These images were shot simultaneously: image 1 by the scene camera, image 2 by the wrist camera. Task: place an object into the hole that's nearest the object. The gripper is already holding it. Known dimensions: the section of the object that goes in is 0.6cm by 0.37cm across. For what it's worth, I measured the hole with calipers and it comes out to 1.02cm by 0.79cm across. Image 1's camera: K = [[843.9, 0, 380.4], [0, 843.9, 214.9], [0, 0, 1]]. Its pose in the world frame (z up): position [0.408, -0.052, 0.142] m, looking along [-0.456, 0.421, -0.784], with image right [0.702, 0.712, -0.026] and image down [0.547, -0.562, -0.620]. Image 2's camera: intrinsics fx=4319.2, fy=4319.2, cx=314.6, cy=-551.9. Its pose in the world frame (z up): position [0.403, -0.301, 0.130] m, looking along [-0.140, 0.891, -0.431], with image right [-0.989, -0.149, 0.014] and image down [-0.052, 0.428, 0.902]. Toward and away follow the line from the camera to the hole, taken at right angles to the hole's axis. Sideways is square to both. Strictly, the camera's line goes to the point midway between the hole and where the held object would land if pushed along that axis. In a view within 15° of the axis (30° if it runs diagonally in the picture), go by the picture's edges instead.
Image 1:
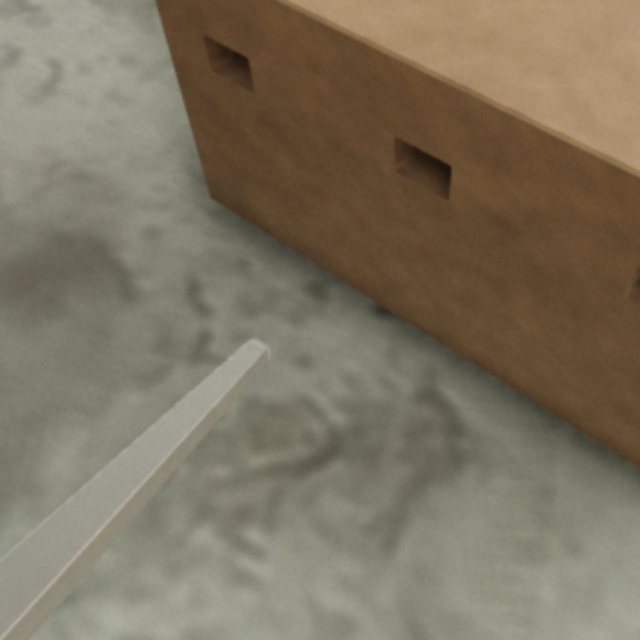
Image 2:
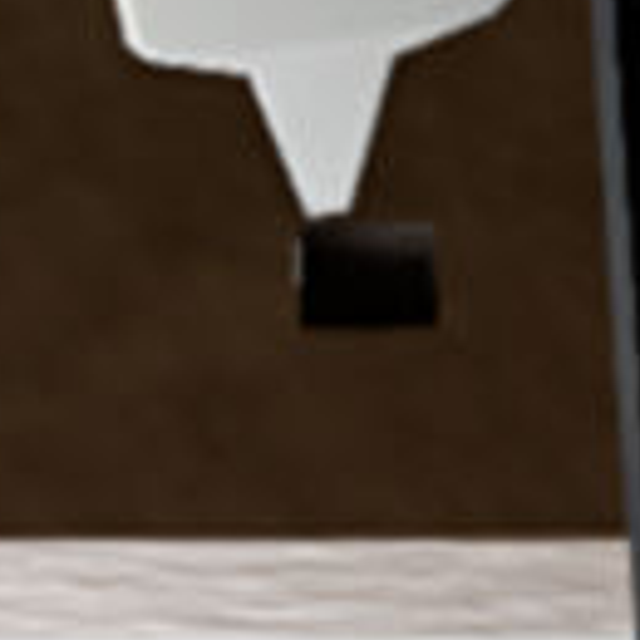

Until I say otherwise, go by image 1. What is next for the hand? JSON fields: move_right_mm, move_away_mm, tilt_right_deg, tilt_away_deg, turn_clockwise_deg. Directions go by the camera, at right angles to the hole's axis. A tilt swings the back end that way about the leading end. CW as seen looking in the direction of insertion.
{"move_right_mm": -0.9, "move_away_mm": 5.7, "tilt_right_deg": 1, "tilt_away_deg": 5, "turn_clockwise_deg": 7}
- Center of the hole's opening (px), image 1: [421, 168]
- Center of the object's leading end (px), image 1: [263, 346]
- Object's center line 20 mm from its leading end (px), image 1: [139, 472]
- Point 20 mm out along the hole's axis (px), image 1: [337, 257]
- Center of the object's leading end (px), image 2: [325, 197]
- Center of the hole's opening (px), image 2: [368, 274]
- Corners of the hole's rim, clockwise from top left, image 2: [299, 223], [436, 222], [438, 327], [299, 327]
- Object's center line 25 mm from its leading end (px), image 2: [320, 119]
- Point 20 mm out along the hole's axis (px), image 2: [371, 200]
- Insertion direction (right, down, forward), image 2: [0.00, 0.43, 0.90]
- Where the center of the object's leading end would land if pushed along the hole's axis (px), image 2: [324, 339]
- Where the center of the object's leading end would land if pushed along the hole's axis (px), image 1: [441, 156]

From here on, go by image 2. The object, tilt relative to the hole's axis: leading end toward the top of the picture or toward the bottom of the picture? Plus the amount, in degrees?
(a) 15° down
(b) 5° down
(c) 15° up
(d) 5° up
d

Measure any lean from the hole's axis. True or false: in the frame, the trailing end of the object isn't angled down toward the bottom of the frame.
False
